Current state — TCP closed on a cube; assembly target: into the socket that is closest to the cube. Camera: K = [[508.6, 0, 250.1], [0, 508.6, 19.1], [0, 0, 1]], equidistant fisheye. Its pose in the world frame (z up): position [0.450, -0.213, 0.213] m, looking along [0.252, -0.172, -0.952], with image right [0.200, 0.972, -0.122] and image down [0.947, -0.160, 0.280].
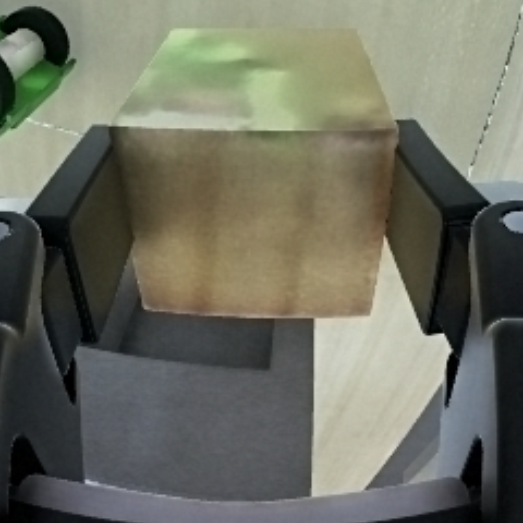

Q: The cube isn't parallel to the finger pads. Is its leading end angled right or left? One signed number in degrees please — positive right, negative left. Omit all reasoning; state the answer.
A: -1
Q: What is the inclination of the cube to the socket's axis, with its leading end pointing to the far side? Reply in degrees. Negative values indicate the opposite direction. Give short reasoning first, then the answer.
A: If it were straight, the cube would be seen about 49° from end-on
It's seen about 48° from end-on
Its back end leans 49 - 48 = 1° to the near side, so its leading end points to the far side
Answer: 1
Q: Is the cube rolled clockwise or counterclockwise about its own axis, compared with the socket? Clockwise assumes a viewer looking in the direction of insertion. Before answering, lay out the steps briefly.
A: Across its leading end, its midline runs from (166, 235) to (358, 239)
Matched to the socket, that would run from (167, 233) to (359, 240)
So it's rolled about 2° counterclockwise
Answer: counterclockwise
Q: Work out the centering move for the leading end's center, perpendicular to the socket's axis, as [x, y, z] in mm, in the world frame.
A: [-3.8, -20.5, -2.7]
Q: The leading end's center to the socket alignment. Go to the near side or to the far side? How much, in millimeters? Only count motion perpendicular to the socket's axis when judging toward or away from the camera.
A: far side, 7.1 mm
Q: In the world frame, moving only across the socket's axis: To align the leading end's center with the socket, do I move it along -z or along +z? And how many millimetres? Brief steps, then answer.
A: Move right ≈ -19.8 mm, along [0.18, 0.96, -0.21]
Move to the far side ≈ 7.1 mm, along [-0.04, -0.21, -0.98]
z: -19.8 × -0.21 + 7.1 × -0.98 = -2.8 mm
Answer: -z, 2.8 mm
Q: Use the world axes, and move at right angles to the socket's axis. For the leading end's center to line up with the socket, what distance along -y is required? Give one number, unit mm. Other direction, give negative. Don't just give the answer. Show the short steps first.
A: Move right ≈ -19.8 mm, along [0.18, 0.96, -0.21]
Move to the far side ≈ 7.1 mm, along [-0.04, -0.21, -0.98]
y: -19.8 × 0.96 + 7.1 × -0.21 = -20.5 mm
Answer: 20.5
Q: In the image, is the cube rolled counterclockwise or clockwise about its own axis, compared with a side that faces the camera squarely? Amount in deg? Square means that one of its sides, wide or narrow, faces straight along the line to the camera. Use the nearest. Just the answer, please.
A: clockwise, 3°
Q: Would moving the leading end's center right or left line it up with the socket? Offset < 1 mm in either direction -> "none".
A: left
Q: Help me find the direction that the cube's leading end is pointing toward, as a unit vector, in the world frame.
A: [0.98, -0.18, -0.01]
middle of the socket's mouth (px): (189, 288)
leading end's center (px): (261, 239)
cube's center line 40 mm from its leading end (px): (259, 94)
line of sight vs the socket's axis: 44°
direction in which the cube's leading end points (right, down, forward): [0.02, 0.96, 0.29]
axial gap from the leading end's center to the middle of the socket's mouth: 23.6 mm
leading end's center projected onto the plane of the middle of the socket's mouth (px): (262, 302)
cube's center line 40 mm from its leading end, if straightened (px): (260, 93)
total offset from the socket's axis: 21.0 mm
